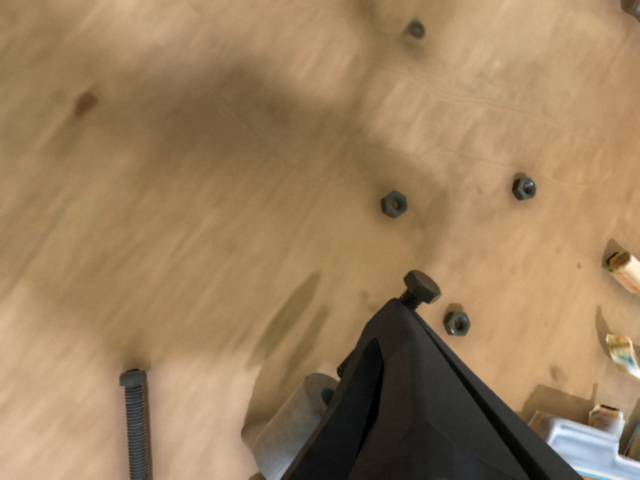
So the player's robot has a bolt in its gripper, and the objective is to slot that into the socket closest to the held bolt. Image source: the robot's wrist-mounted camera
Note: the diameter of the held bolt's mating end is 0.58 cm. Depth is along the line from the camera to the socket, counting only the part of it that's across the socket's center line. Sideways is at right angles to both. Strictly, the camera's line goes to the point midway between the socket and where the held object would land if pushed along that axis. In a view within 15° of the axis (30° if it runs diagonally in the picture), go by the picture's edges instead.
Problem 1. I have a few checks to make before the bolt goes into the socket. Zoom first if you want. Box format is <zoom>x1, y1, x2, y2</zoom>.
<zoom>300, 320, 400, 420</zoom>
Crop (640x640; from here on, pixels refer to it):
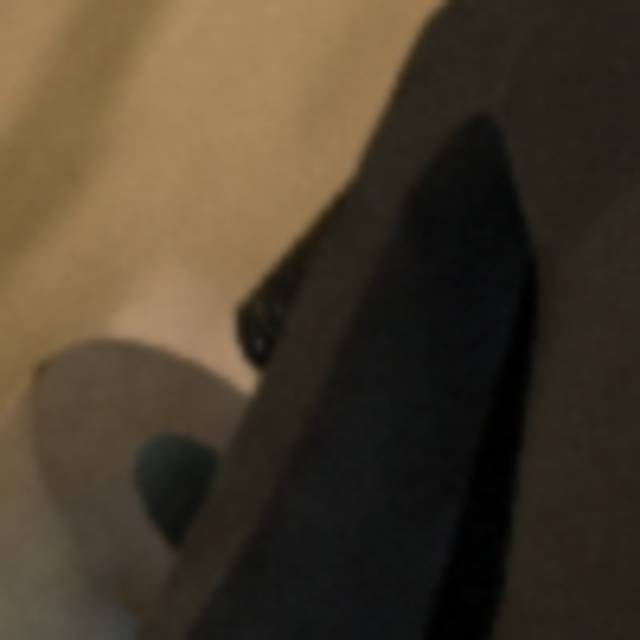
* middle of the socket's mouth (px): [213, 512]
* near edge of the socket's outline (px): [177, 554]
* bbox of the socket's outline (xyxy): [134, 434, 291, 593]
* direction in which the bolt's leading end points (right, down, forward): [-0.55, 0.75, 0.38]
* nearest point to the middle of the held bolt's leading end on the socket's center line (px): [274, 441]
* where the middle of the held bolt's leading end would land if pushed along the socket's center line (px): [219, 421]

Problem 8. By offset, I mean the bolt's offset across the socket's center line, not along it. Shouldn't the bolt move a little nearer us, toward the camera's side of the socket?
Yes

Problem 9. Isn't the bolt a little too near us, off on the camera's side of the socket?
No

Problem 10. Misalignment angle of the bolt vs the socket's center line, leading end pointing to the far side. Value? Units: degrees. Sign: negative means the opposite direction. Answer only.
+3
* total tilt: 4°
